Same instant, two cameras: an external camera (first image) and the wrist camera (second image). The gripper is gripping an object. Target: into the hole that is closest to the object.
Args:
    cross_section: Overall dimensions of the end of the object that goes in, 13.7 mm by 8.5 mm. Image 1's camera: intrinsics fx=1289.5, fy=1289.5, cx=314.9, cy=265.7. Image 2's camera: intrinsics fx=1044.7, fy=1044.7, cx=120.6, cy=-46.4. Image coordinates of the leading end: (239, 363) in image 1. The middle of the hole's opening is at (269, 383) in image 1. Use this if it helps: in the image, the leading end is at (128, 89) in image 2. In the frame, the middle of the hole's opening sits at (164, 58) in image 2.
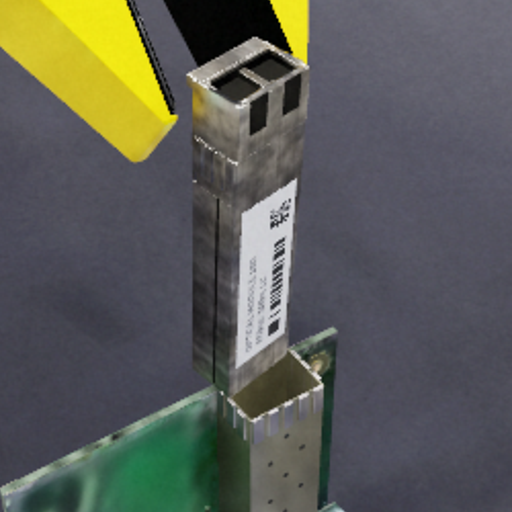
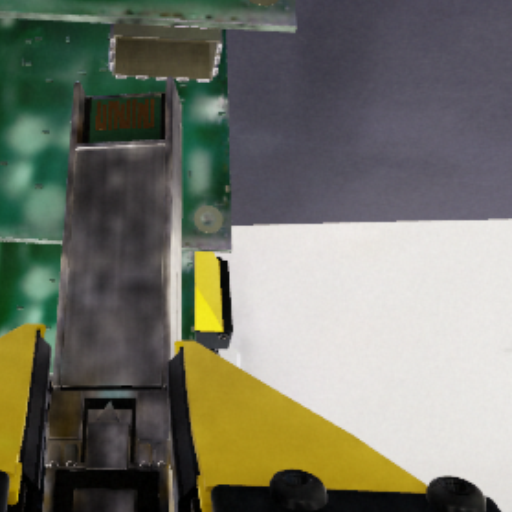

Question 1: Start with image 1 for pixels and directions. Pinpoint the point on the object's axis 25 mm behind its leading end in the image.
(244, 250)
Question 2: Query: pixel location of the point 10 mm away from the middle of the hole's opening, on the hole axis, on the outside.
(270, 340)
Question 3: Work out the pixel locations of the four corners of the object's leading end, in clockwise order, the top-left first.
(190, 372), (250, 328), (288, 355), (228, 401)
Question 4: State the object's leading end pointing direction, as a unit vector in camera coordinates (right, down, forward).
[-0.07, 0.72, 0.69]
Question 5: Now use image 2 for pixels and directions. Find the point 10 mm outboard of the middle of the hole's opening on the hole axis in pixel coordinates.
(163, 120)
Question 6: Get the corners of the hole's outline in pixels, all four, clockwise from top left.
(115, 36), (217, 41), (210, 79), (113, 74)
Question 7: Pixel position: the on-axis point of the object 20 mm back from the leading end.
(123, 230)
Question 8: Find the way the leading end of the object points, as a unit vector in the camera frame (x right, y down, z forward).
[0.04, -0.81, 0.58]
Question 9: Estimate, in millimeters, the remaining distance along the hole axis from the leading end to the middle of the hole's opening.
6.3 mm
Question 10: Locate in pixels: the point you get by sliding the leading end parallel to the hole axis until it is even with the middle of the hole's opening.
(130, 50)
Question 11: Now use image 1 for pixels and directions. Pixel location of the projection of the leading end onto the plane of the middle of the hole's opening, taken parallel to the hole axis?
(239, 390)
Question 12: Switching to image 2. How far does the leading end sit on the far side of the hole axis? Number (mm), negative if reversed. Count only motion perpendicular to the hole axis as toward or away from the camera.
-1.7
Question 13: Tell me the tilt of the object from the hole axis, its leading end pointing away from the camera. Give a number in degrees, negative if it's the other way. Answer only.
-3.4
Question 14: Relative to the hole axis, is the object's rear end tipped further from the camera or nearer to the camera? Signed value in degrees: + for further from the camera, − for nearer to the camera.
+3.4
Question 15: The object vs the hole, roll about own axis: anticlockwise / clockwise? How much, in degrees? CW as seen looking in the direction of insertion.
12.2 degrees anticlockwise
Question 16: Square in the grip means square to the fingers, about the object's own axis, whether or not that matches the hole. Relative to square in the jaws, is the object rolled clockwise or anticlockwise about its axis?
Anticlockwise
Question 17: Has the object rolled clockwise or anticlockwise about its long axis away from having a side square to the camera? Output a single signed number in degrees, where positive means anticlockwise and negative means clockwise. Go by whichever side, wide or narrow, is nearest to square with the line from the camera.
+11.3
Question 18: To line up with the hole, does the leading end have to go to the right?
Yes
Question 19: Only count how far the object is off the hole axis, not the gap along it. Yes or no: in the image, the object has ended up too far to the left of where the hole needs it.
Yes
